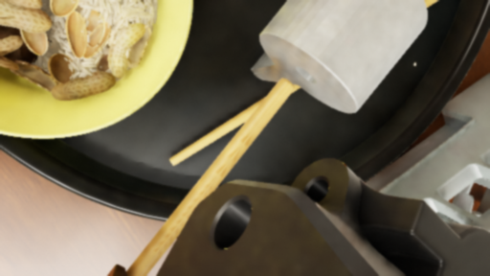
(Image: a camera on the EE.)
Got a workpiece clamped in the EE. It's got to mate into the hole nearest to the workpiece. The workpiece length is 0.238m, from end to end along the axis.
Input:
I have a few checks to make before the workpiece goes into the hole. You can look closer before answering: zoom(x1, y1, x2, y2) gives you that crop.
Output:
zoom(230, 30, 330, 130)
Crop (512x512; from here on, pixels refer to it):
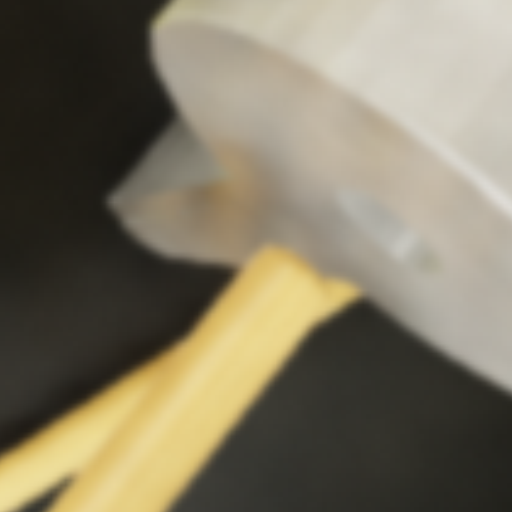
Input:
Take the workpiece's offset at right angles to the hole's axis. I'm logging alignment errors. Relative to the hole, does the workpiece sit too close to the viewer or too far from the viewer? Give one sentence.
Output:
It sits too far from the viewer.
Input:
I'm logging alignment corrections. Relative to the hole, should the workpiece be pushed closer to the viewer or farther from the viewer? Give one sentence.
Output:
It should be pushed closer to the viewer.
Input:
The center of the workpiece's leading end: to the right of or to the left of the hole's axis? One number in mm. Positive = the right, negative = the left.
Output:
-3.7
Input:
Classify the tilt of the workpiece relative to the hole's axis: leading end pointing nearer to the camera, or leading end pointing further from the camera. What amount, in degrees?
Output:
further, 1°
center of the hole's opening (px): [389, 232]
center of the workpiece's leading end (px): [301, 266]
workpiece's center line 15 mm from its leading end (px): [185, 412]
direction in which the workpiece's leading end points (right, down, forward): [0.62, -0.78, 0.01]
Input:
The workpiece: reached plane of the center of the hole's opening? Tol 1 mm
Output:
no
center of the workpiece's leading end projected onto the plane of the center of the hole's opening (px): [345, 212]
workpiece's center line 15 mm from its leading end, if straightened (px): [184, 411]
